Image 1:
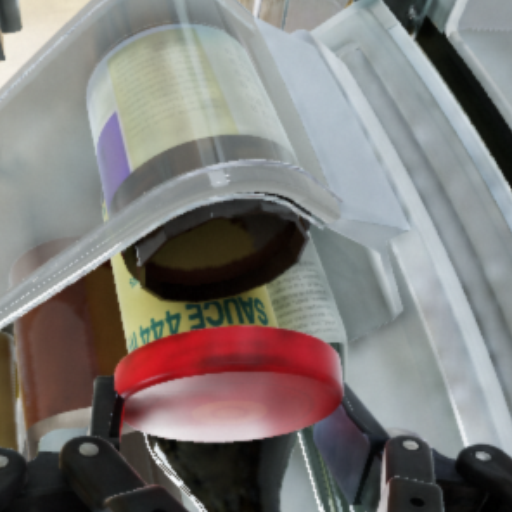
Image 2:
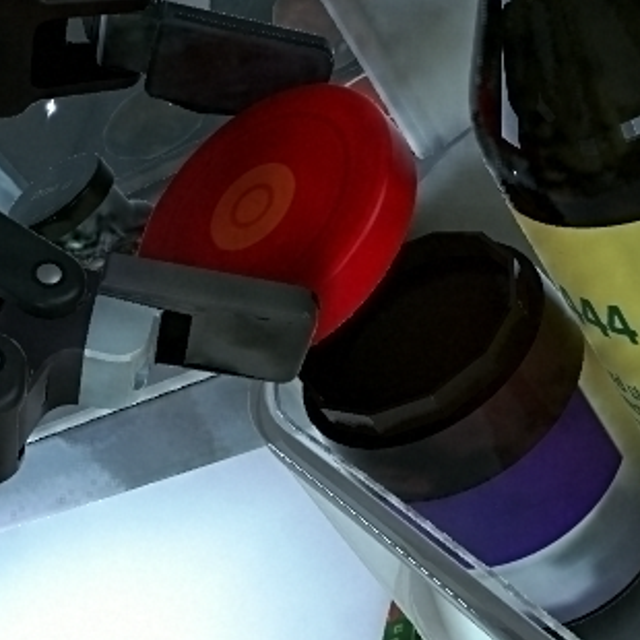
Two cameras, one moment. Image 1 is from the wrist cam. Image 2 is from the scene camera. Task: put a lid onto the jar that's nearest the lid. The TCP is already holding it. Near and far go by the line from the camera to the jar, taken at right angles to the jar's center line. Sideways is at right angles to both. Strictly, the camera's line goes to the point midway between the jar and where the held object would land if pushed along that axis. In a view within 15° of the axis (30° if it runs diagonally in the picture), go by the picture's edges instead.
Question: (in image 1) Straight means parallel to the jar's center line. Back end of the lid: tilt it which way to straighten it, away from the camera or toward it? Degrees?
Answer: Away from the camera, 7.0°
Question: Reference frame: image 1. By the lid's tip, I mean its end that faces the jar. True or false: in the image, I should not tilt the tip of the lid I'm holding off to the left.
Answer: False
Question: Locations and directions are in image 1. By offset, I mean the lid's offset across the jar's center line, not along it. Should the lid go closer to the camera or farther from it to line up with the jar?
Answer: Farther
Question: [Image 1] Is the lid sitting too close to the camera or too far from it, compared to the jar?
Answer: Too close
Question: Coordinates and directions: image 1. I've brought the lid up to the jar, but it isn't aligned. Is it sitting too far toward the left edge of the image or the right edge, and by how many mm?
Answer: The left edge, 8 mm
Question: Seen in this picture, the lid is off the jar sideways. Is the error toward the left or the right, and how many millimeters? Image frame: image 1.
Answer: Toward the left, 8 mm
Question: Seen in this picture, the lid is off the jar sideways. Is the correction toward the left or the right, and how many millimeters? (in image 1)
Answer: Toward the right, 8 mm
